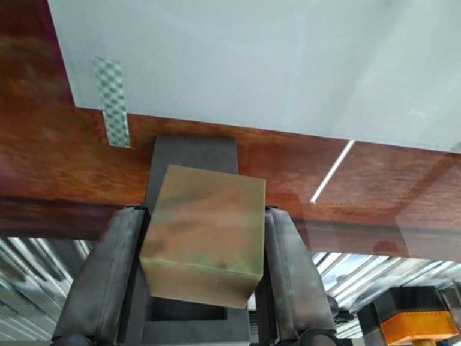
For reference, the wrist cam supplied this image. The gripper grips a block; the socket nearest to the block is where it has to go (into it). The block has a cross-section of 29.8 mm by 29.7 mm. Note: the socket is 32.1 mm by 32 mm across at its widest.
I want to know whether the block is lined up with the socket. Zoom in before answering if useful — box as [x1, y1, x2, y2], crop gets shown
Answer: [90, 136, 300, 346]
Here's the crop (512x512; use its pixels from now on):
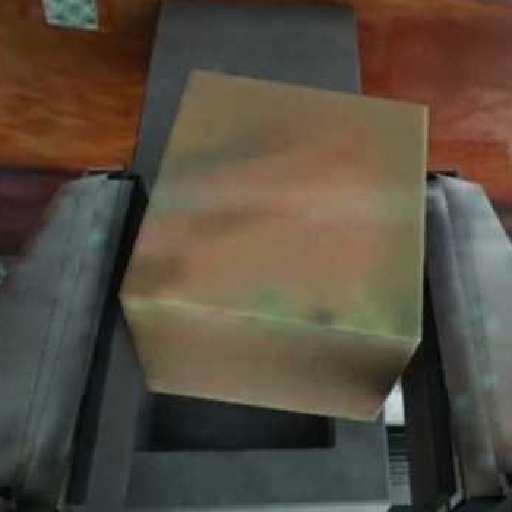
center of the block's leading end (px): (279, 297)
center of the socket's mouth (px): (241, 348)
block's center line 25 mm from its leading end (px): (290, 210)
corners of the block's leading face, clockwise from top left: (200, 193), (388, 221), (374, 423), (146, 391)
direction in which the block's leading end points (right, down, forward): [-0.12, 0.63, 0.77]
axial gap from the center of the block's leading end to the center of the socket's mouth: 27 mm
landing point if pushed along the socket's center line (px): (276, 362)
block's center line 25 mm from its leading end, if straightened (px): (284, 208)
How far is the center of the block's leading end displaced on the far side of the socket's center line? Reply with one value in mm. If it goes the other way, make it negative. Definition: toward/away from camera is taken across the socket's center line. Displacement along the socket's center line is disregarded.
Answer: -3
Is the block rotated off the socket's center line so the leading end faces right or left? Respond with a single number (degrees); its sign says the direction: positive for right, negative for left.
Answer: -2
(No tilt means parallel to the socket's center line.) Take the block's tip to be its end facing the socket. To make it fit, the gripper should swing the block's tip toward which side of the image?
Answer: Right
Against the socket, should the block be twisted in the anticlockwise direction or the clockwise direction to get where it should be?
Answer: anticlockwise
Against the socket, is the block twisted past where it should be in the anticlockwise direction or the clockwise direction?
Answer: clockwise
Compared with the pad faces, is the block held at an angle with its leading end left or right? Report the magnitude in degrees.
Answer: left, 3°
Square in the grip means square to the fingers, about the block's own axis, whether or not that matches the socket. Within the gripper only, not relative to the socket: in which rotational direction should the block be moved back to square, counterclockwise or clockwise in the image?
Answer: Counterclockwise
